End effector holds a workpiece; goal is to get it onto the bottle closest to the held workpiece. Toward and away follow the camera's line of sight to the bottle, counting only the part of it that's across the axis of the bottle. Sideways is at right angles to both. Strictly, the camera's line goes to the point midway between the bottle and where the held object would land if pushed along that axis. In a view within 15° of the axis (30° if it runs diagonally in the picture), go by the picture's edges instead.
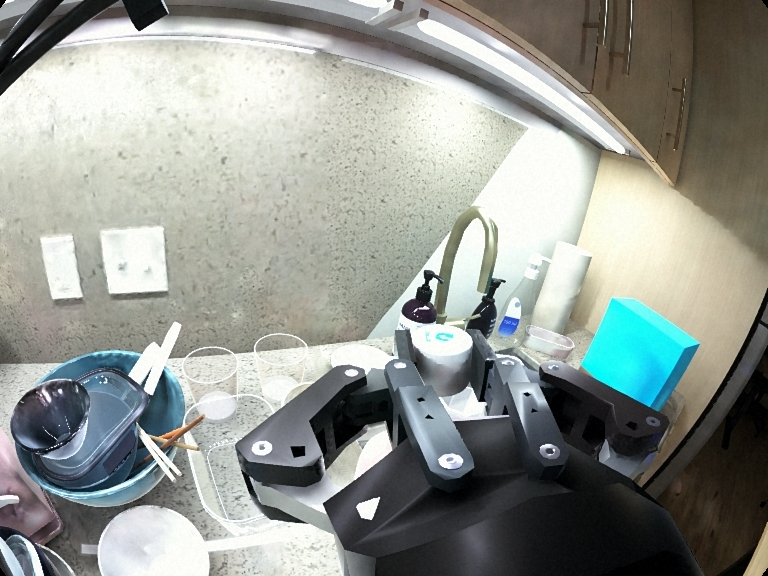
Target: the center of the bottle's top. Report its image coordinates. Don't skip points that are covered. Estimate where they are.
(462, 399)

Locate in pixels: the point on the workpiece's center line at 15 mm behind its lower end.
(440, 352)

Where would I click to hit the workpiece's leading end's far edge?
(445, 361)

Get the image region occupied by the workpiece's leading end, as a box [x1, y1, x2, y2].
[405, 360, 468, 397]

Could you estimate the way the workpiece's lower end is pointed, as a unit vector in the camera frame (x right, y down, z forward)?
[-0.02, 0.93, 0.36]

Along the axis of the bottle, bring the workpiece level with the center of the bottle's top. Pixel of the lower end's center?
(430, 397)

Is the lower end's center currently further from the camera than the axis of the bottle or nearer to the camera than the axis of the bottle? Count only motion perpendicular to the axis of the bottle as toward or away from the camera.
Nearer

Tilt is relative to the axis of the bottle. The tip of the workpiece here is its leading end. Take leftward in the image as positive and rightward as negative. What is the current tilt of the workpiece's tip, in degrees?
-9°
